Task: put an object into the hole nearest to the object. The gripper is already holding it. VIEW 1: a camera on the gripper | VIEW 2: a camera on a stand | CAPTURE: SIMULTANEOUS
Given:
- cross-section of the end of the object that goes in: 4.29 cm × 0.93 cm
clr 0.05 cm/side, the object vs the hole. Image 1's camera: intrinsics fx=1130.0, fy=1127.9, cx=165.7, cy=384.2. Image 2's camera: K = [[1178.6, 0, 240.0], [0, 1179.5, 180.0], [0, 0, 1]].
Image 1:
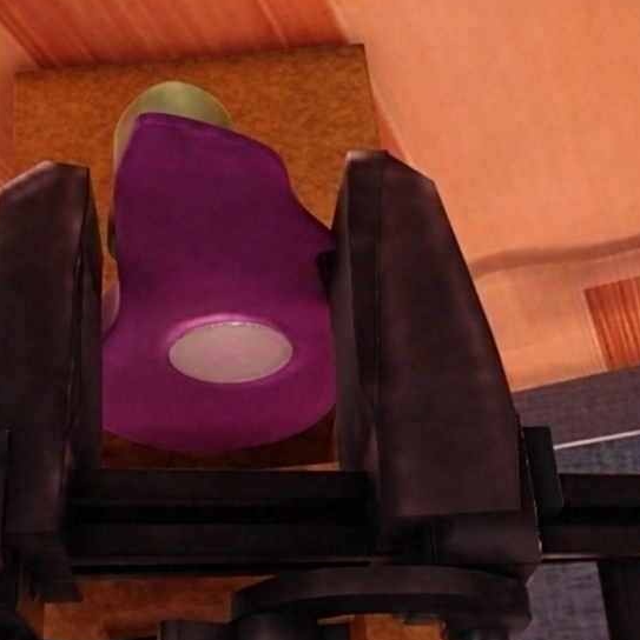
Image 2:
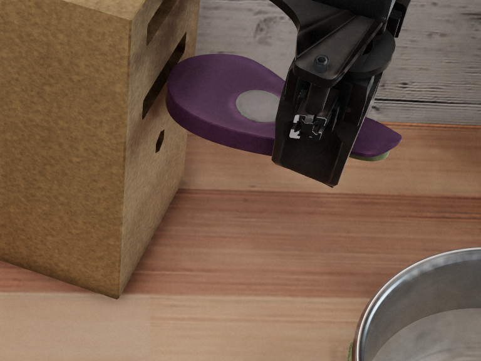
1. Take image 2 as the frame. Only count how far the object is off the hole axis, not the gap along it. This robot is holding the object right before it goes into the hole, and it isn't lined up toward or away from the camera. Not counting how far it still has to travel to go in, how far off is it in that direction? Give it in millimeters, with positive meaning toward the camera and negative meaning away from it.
-2.0 mm

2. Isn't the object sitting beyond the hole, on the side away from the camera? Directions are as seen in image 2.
Yes

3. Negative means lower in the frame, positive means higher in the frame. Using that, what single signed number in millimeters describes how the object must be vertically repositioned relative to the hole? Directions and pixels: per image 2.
+1.2 mm
